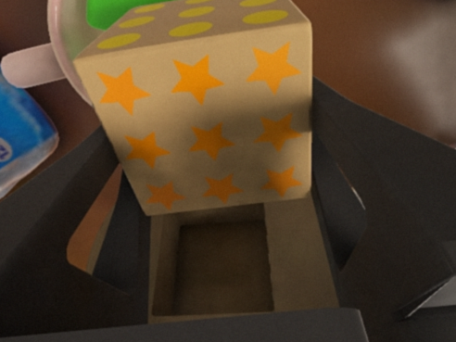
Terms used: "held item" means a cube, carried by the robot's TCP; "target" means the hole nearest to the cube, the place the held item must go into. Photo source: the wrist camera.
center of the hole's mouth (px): [212, 250]
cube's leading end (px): [226, 155]
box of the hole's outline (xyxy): [151, 196, 274, 316]
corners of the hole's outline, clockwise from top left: [165, 203], [263, 196], [274, 311], [151, 316]
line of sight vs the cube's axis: 52°
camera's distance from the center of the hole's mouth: 16.0 cm
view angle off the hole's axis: 20°
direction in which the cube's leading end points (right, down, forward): [0.15, 0.80, 0.57]
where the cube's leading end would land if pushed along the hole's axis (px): [239, 212]
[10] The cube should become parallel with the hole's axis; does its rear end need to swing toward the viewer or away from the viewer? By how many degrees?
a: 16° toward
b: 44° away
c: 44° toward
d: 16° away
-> a
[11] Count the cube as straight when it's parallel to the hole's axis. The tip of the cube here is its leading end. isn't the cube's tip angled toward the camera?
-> yes
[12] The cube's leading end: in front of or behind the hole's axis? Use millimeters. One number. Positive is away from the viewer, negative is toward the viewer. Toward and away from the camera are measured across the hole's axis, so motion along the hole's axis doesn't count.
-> 13.7
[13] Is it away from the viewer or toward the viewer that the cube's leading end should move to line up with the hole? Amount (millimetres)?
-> toward, 13.7 mm
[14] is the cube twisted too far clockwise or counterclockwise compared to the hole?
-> counterclockwise
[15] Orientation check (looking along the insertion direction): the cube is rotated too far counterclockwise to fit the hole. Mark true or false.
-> True
